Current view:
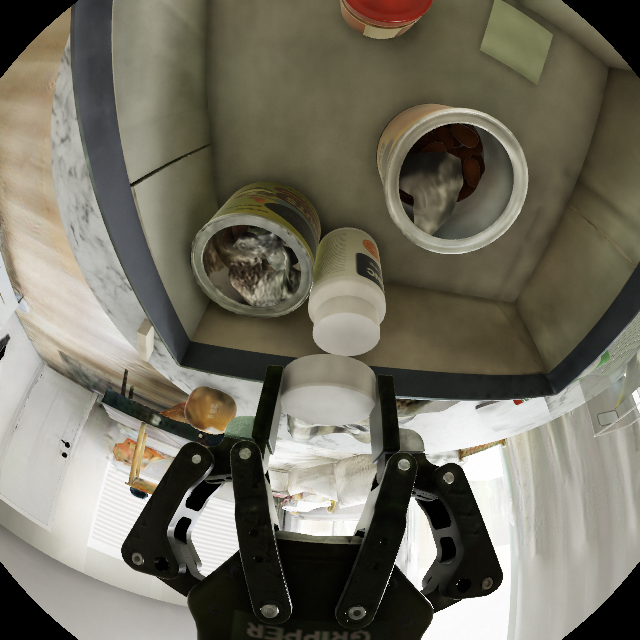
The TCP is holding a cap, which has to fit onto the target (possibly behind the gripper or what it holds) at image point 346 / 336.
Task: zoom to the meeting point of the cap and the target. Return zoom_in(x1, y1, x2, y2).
zoom_in(220, 260, 430, 470)
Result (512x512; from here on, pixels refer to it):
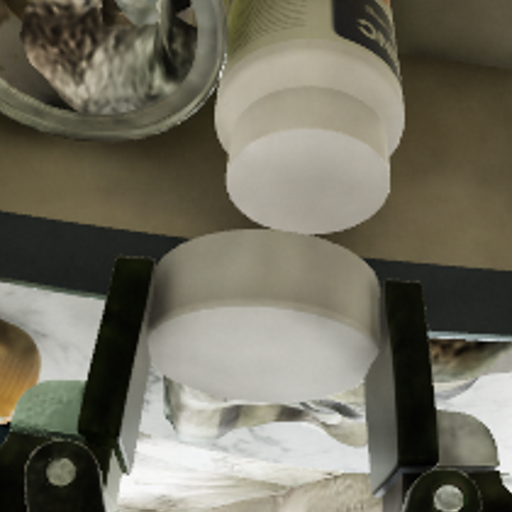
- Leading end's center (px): (265, 293)
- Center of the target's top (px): (308, 186)
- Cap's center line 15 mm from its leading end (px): (260, 359)
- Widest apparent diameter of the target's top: 165 px
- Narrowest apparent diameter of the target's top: 105 px
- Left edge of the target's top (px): (225, 182)
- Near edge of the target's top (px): (312, 127)
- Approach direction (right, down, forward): [0.08, -0.73, 0.68]
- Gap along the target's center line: 36.1 mm
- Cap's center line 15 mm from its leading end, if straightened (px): (260, 359)
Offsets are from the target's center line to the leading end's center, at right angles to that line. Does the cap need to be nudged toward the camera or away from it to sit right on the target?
Away from it
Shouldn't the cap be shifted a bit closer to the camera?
No
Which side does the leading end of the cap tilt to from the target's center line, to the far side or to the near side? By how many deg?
Near side, 1°
